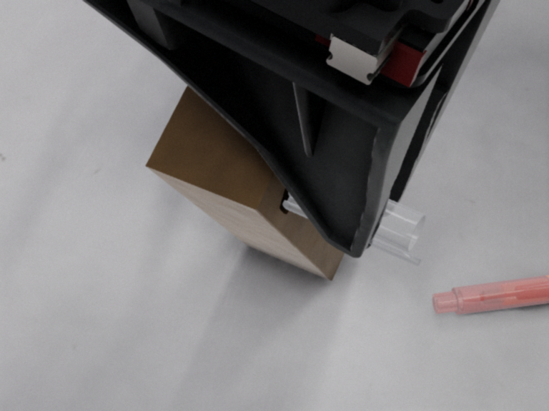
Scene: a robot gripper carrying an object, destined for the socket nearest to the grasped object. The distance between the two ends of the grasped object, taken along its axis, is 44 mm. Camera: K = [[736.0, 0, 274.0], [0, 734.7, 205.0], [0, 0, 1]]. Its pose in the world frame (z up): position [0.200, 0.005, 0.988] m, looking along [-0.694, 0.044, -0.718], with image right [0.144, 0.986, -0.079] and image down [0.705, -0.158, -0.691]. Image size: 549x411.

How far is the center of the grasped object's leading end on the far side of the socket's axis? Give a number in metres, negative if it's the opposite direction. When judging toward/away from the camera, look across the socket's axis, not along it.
-0.0019
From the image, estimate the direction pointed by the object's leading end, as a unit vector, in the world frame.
[-0.65, -0.76, 0.08]
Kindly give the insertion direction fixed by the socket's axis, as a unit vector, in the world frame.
[-0.64, -0.77, 0.00]
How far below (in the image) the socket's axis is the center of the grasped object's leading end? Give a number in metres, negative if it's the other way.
-0.0001
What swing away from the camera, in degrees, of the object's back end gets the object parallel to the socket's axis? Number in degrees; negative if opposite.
-3.3
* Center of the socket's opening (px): [295, 185]
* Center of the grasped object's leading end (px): [295, 185]
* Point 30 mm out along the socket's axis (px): [384, 218]
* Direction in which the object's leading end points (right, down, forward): [-0.85, -0.40, 0.36]
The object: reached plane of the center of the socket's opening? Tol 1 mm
Yes
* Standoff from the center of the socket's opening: 0.0008 m
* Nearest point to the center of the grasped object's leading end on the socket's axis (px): [297, 186]
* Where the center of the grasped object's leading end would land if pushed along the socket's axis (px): [293, 184]
